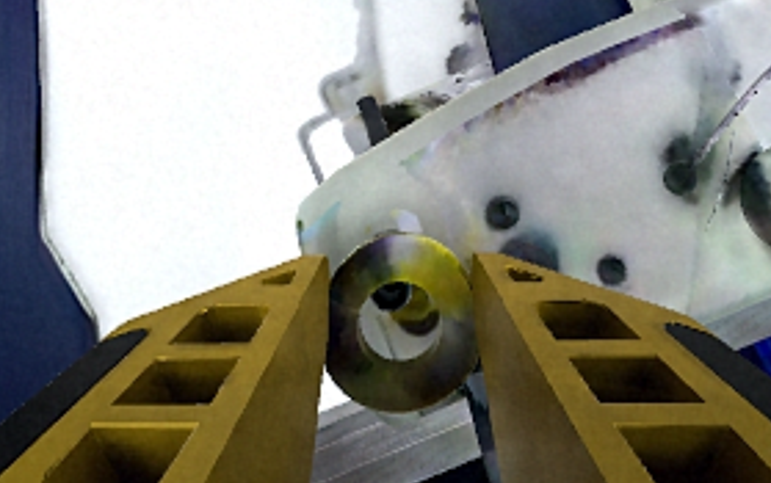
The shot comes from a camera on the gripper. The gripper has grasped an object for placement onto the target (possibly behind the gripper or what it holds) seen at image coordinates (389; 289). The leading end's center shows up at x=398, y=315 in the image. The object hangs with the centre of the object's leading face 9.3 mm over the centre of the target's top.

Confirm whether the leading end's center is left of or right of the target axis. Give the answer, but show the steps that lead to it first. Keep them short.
Leading end at x=398, y=315, target at x=389, y=289
Gap along the axis ≈ 9.3 mm
Pushed straight on, it lands at x=398, y=300
Its miss has a component of 9.7 px right
Scale that way ≈ 4.08 px/mm
Offset = 9.7 / 4.08 = 2.4 mm
=> right

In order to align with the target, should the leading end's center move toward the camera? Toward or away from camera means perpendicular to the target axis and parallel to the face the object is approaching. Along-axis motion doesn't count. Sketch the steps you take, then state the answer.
Leading end at x=398, y=315, target at x=389, y=289
Gap along the axis ≈ 9.3 mm
Pushed straight on, it lands at x=398, y=300
Its miss has a component of 10.5 px away from the camera
Scale that way ≈ 4.2 px/mm
Offset = 10.5 / 4.2 = 2.5 mm
=> yes

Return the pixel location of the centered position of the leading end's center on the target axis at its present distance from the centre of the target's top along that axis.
x=388, y=303

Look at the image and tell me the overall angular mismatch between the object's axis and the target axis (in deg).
2°

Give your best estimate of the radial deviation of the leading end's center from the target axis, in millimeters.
3.4 mm
